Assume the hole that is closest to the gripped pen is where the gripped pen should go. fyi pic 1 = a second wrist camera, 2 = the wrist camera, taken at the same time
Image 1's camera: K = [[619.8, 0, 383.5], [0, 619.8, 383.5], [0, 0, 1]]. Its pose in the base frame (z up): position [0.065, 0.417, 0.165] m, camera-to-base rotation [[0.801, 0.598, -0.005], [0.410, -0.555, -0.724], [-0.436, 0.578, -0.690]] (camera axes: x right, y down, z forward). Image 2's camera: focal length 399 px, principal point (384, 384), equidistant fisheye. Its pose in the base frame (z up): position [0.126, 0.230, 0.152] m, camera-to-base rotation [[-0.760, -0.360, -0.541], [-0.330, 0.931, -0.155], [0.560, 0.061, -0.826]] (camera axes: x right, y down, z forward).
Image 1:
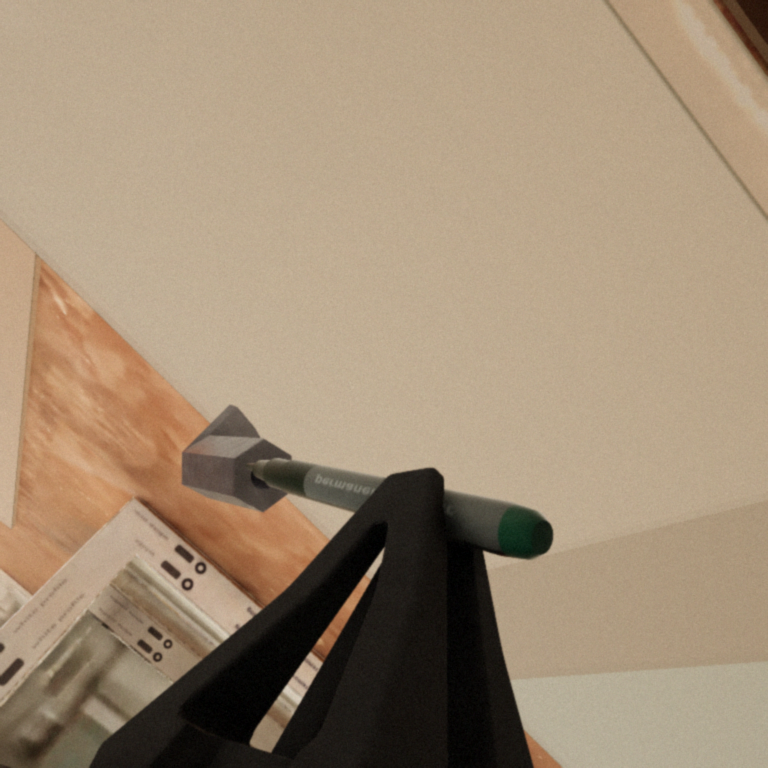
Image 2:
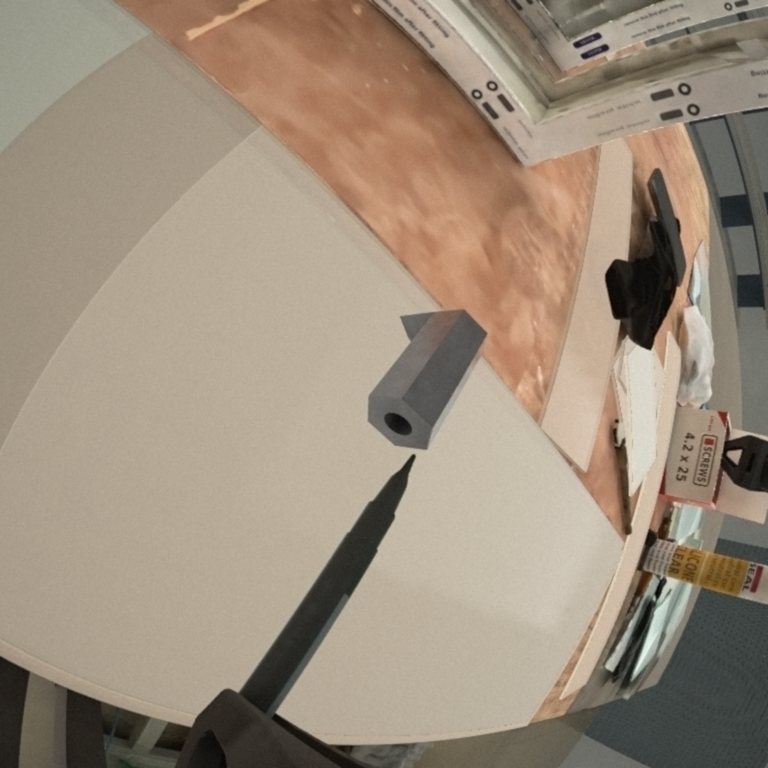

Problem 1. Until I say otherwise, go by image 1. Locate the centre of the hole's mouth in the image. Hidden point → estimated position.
(264, 475)

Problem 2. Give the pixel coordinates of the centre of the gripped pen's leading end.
(246, 465)

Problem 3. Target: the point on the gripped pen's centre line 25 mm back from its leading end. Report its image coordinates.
(279, 473)

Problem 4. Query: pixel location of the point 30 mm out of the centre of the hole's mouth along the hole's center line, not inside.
(307, 482)

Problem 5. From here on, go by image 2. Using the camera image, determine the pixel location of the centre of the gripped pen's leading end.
(415, 453)

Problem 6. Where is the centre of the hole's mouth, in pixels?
(397, 424)

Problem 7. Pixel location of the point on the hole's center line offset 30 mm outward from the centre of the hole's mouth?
(347, 497)

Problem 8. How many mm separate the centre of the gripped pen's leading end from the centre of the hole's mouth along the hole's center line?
4.4 mm

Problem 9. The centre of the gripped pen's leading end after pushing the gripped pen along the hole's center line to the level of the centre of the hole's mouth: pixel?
(421, 443)

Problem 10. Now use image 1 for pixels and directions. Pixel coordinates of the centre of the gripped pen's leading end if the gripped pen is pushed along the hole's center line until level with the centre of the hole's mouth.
(240, 464)

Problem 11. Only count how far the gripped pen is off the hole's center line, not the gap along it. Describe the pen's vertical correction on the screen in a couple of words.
Move it down

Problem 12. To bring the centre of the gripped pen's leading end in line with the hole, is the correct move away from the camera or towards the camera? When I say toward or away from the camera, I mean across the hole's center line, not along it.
Away

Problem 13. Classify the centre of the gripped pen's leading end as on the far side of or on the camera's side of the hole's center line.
Camera's side

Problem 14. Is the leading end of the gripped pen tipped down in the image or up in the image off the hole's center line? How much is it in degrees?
2° up

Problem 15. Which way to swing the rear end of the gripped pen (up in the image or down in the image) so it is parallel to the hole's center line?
Up

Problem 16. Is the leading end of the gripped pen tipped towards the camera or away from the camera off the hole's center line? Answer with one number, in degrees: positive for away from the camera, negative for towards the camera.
1

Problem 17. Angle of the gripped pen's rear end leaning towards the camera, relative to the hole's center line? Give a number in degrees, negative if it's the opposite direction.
1

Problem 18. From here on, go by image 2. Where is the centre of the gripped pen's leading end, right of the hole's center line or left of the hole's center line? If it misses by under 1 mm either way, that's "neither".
Right

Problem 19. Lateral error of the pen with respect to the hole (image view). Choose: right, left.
Right

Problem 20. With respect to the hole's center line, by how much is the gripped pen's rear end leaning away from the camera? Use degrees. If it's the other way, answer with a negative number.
-2

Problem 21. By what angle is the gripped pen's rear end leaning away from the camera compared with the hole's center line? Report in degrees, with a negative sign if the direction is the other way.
-2
